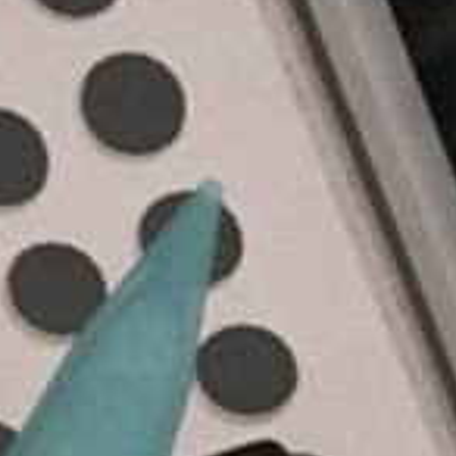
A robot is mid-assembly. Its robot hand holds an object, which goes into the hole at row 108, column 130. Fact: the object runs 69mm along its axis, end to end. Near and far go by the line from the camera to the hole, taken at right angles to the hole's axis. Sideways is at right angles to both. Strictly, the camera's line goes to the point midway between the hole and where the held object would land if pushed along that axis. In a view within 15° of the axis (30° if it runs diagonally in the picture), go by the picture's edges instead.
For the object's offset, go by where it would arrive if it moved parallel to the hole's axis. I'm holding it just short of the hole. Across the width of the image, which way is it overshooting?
To the right.
